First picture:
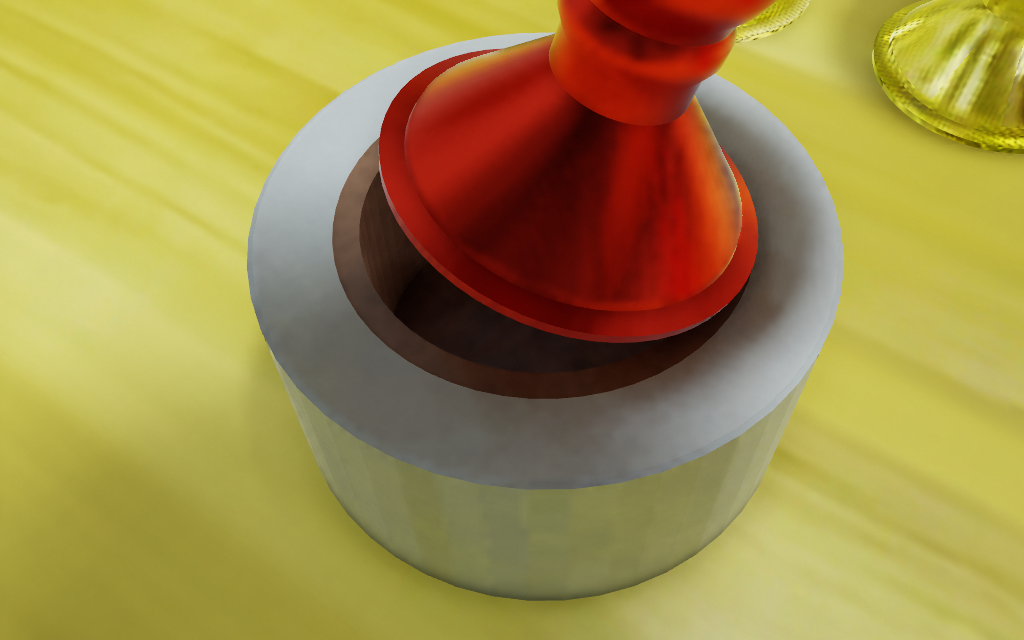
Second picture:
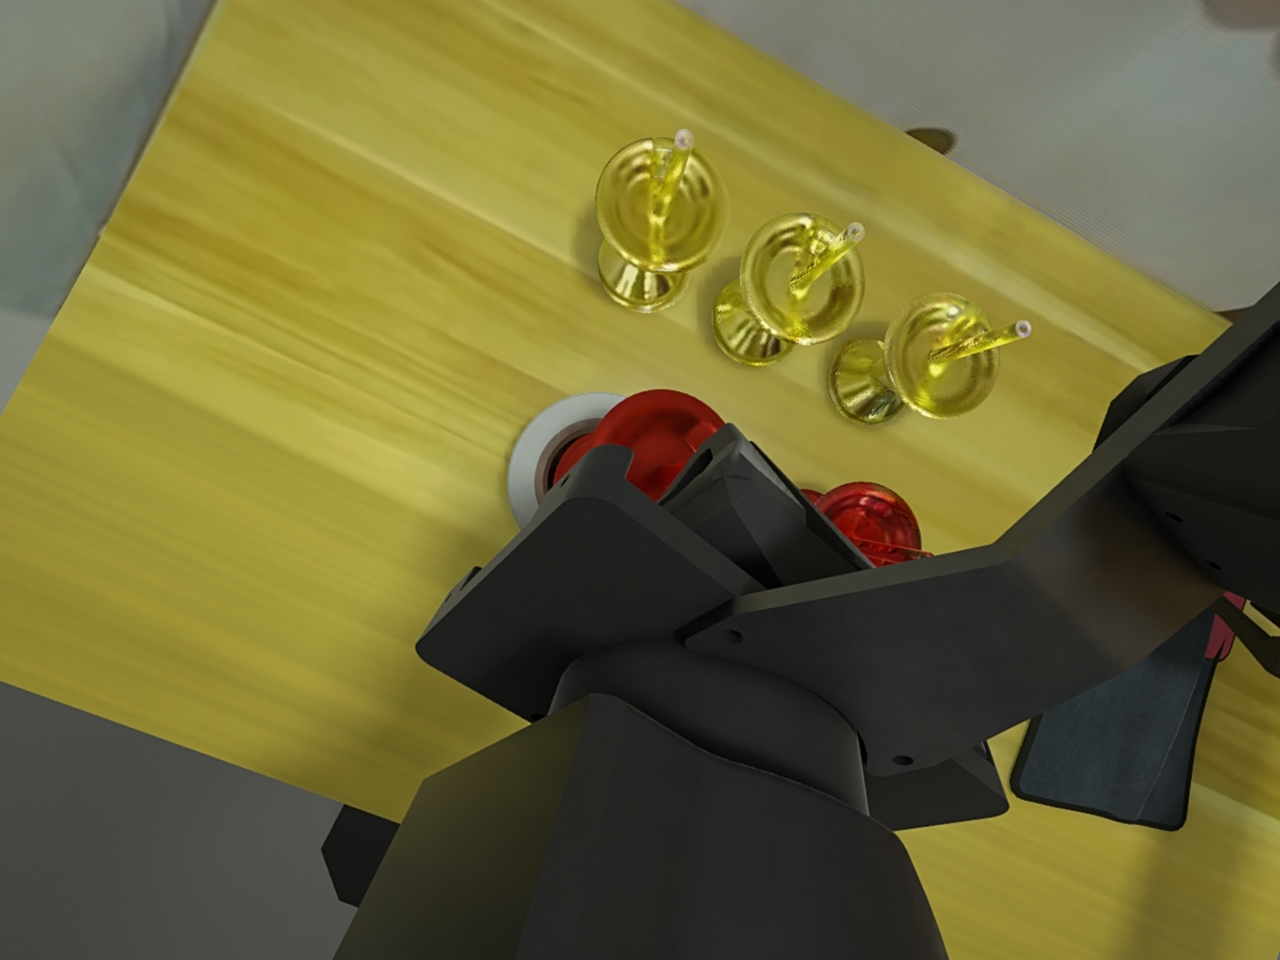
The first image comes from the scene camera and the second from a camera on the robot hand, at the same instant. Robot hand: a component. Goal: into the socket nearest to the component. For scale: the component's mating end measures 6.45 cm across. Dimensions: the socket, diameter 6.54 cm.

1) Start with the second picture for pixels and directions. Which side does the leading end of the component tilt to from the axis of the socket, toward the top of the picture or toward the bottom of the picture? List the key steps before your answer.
Leading end at [610, 488]
50 mm back along its center line: [646, 480]
If it were straight, that would be at [617, 490]
The difference has a component of 9.3 px toward the top of the picture
At about 2.19 px/mm, that's 9.3 / 2.19 = 4.2 mm
Its rear end leans asin(4.2 / 50) = 5° that way, so its leading end points toward the bottom of the picture
Answer: Down

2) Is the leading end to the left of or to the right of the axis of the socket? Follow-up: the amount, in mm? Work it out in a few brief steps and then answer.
Leading end at [610, 488], socket at [600, 482]
Gap along the axis ≈ 12.3 mm
Pushed straight in, it lands at [609, 488]
Its miss has a component of 8.9 px right
Scale that way ≈ 1.73 px/mm
Offset = 8.9 / 1.73 = 5.1 mm
Answer: 5.1 mm right

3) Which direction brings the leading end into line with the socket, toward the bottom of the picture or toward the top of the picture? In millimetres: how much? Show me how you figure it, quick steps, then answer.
Leading end at [610, 488], socket at [600, 482]
Gap along the axis ≈ 12.3 mm
Pushed straight in, it lands at [609, 488]
Its miss has a component of 5.4 px toward the bottom of the picture
Scale that way ≈ 1.73 px/mm
Offset = 5.4 / 1.73 = 3.1 mm
Answer: 3.1 mm up

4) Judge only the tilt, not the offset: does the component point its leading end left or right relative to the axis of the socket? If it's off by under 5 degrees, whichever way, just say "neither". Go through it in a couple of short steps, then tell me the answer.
Leading end at [610, 488]
50 mm back along its center line: [646, 480]
If it were straight, that would be at [617, 490]
The difference has a component of 29.4 px right
At about 2.17 px/mm, that's 29.4 / 2.17 = 13.5 mm
Its rear end leans asin(13.5 / 50) = 16° that way, so its leading end points left
Answer: Left
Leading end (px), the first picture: [571, 184]
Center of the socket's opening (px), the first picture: [542, 217]
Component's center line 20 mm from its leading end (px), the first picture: [613, 89]
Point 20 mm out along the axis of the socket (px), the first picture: [543, 134]
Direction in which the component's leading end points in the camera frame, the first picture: [-0.26, 0.59, 0.76]
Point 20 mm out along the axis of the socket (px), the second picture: [601, 482]
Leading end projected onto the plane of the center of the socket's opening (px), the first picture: [569, 233]

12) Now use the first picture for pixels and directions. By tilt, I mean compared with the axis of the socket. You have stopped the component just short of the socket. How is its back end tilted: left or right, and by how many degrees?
Right, 16°

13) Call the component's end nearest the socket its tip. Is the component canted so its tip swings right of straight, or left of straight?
Left

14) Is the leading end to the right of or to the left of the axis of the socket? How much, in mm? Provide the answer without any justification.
4.8 mm right
